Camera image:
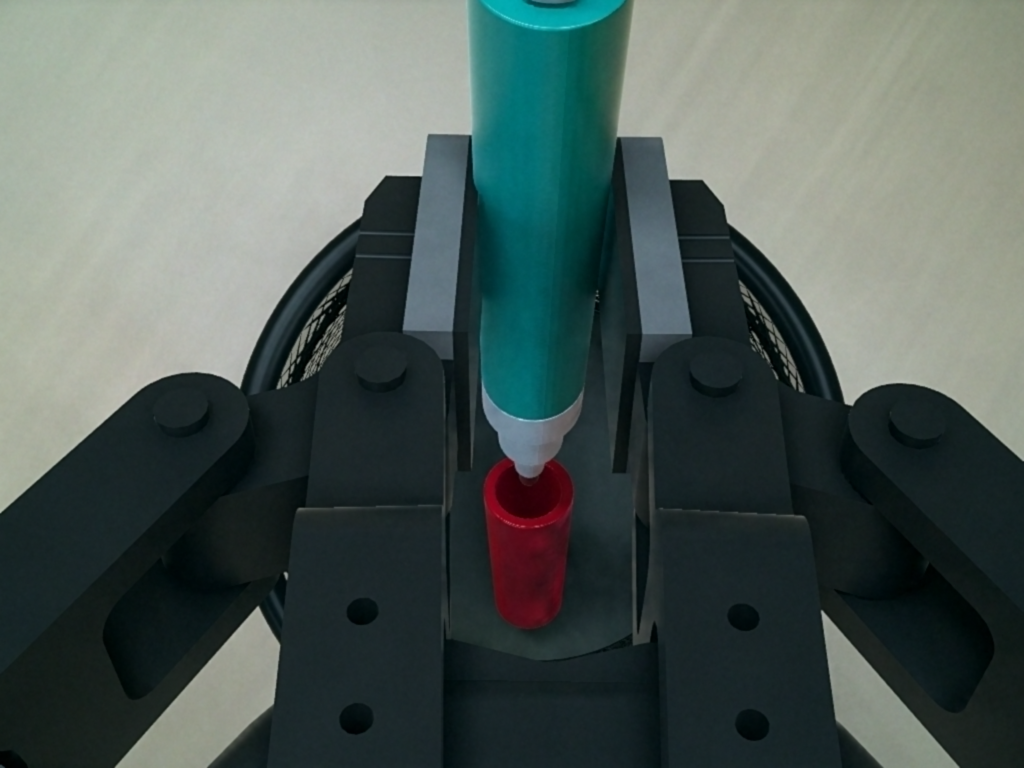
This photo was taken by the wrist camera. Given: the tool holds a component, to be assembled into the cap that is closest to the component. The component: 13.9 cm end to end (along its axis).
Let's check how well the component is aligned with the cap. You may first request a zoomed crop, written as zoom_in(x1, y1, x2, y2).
zoom_in(420, 380, 630, 590)
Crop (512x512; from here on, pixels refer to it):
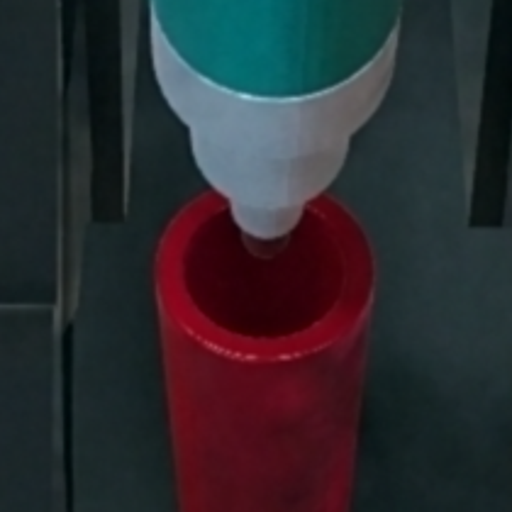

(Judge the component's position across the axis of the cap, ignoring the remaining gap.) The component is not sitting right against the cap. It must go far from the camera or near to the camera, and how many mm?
Near to the camera, by 1.0 mm.

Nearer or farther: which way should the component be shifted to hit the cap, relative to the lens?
Nearer

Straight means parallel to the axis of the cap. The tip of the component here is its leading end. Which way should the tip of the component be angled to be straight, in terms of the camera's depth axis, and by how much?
Toward the camera, 12°

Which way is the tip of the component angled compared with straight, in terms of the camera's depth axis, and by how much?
Away from the camera, 12°
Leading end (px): (265, 241)
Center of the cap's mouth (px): (265, 266)
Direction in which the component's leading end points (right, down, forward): [0.00, 0.44, 0.90]
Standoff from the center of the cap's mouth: 1.9 mm
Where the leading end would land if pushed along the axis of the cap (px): (265, 255)
